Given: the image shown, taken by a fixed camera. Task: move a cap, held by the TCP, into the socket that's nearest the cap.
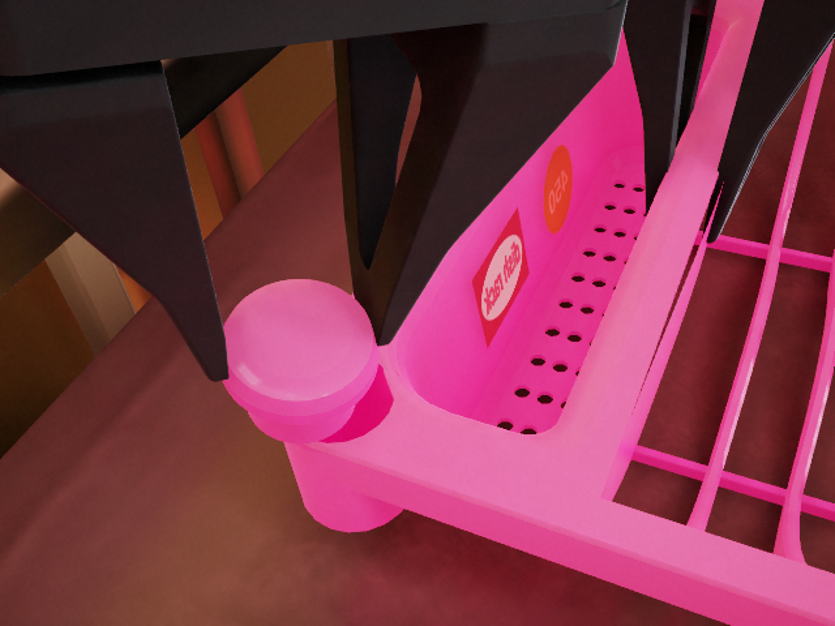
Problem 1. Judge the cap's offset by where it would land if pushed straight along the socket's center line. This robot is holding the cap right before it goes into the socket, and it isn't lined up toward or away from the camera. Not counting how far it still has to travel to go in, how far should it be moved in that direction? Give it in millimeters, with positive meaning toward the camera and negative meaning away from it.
-4 mm
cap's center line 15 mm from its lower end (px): (299, 352)
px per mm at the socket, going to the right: 4.8

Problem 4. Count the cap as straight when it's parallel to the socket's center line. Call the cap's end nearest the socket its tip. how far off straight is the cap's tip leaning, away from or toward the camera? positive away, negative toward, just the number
+10.7°
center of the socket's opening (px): (339, 397)
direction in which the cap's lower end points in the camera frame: [-0.08, 0.60, 0.80]
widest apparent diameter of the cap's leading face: 112 px
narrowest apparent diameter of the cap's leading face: 94 px

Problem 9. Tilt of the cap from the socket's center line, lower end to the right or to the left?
left

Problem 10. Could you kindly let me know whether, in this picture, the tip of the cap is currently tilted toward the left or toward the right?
The tip is tilted toward the left.

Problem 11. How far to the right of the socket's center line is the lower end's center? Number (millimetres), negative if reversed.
-7

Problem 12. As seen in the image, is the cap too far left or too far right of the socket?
Too far left
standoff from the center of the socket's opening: 9 mm
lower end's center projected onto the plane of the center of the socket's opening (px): (309, 422)
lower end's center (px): (301, 394)
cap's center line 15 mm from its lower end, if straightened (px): (286, 343)
